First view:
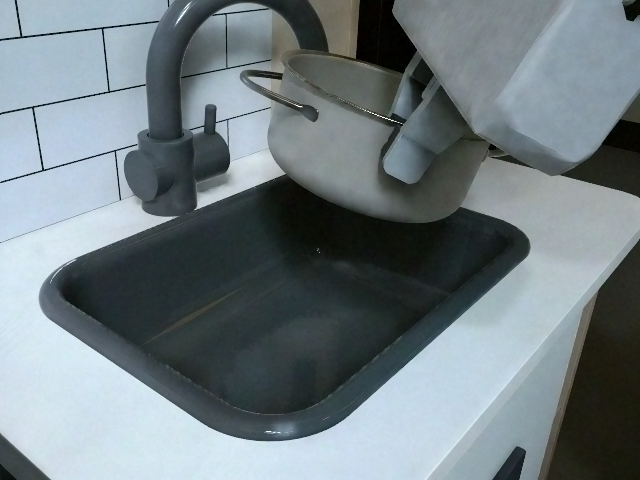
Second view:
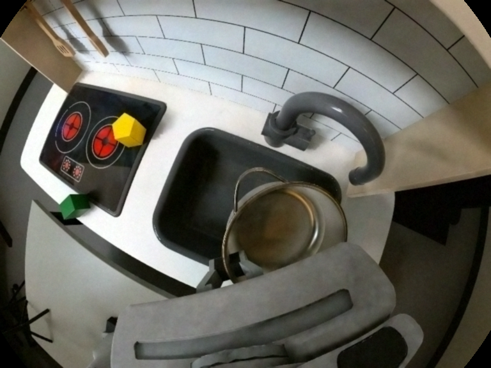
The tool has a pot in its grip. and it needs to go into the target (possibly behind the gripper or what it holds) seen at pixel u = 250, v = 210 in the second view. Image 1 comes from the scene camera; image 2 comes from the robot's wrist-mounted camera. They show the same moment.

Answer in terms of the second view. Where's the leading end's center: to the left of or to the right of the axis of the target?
Right
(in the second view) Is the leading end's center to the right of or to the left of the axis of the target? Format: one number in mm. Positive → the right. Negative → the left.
26.7
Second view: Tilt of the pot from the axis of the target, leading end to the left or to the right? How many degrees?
Left, 5.2°
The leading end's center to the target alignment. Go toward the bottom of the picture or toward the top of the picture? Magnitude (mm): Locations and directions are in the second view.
Up, 22.7 mm
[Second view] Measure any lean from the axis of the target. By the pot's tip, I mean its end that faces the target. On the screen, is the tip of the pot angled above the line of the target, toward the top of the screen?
Yes
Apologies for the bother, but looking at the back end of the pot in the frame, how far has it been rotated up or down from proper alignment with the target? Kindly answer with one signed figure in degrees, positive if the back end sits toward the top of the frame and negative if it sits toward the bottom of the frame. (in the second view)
-14.4°
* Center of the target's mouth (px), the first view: (303, 253)
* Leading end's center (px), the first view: (359, 181)
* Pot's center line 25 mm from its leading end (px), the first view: (374, 140)
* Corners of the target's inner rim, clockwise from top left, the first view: (30, 278), (315, 163), (528, 232), (278, 439)
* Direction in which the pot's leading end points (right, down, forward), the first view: [-0.30, 0.85, 0.43]
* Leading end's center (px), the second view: (275, 229)
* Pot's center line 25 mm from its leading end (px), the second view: (282, 238)
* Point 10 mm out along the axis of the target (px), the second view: (250, 210)
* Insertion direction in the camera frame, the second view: [-0.04, 0.13, 0.99]
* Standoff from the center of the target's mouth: 36.3 mm
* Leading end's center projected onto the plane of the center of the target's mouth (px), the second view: (270, 227)
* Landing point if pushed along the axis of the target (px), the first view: (355, 239)
